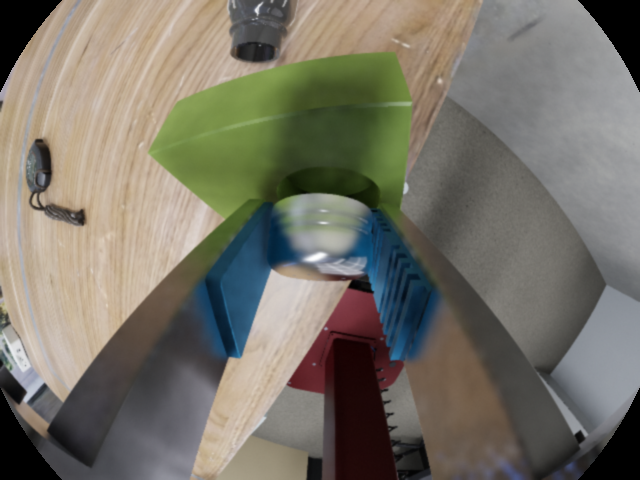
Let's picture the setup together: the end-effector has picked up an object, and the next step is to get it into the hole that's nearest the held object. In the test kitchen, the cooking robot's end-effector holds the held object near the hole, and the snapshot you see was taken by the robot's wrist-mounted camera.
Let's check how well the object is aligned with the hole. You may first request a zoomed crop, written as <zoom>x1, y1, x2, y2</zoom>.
<zoom>150, 90, 390, 330</zoom>
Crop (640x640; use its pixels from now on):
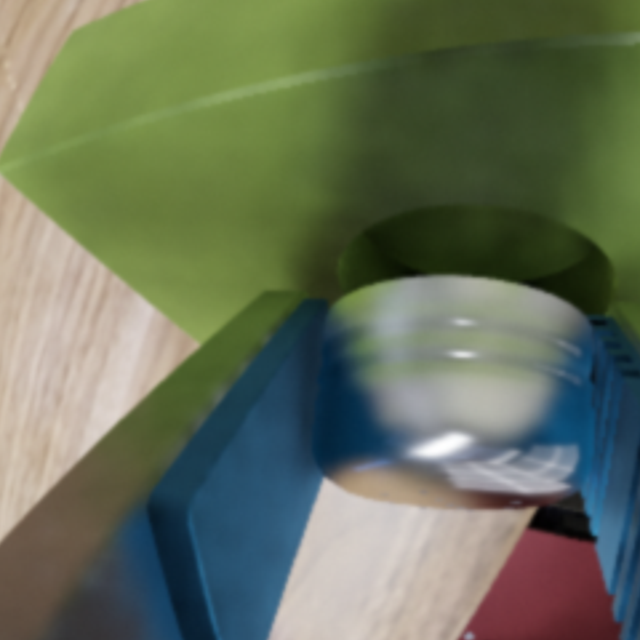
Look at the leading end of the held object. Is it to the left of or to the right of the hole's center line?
Left
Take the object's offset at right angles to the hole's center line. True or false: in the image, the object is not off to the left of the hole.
False
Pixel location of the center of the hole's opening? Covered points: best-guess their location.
(477, 290)
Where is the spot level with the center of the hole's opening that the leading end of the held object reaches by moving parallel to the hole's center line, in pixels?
(463, 276)
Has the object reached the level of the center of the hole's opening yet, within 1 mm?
No
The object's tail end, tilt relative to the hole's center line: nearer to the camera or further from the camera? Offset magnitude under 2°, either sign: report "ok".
Further
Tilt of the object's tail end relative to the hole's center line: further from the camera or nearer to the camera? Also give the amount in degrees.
5° further
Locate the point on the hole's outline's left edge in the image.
(339, 282)
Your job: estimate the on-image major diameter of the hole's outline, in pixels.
280
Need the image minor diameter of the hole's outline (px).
145
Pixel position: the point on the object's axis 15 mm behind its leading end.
(452, 454)
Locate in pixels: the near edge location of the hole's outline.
(484, 204)
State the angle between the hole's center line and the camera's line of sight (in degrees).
60
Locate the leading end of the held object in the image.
(459, 336)
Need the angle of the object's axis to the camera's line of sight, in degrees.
69
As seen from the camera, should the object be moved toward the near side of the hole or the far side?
far
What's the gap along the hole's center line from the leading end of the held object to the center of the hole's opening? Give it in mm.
8.9 mm
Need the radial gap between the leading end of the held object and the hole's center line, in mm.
3.9
